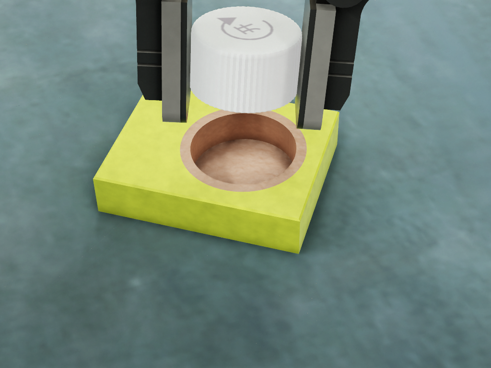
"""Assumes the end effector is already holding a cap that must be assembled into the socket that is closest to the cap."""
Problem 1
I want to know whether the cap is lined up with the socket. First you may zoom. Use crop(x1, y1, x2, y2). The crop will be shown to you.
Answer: crop(130, 0, 390, 260)
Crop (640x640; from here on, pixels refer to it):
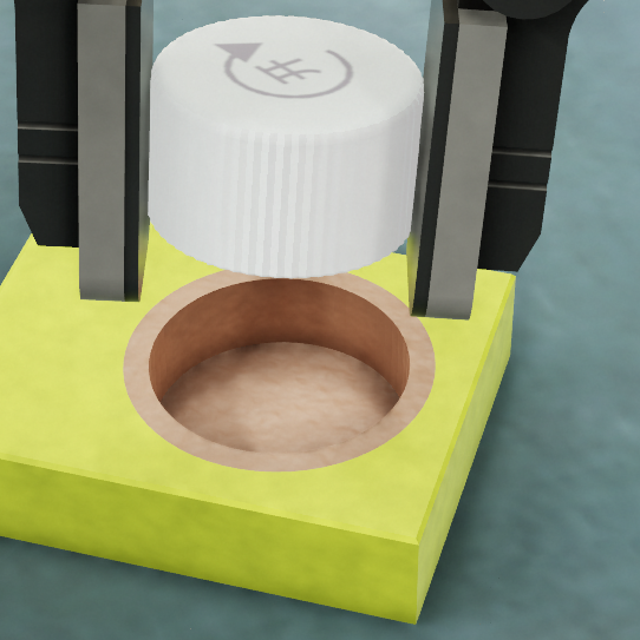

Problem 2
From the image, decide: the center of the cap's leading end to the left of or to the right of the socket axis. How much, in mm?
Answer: Right, 0.5 mm

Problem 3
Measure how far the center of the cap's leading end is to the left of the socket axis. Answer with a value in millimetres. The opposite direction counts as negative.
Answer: -0.5

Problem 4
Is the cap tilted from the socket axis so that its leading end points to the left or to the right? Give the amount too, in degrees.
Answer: Left, 4°

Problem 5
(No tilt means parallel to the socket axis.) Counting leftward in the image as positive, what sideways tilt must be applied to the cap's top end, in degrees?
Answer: 4°

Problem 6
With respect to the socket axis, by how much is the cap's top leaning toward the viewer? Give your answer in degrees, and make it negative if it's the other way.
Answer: -9

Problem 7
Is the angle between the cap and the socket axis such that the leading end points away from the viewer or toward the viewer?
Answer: Toward
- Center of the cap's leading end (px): [280, 211]
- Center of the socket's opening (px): [279, 362]
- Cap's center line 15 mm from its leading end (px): [287, 97]
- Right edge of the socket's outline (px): [409, 360]
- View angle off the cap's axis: 61°
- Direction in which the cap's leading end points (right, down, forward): [-0.05, 0.82, 0.57]
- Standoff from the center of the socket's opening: 24.1 mm
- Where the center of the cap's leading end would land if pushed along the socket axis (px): [283, 362]
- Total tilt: 10°
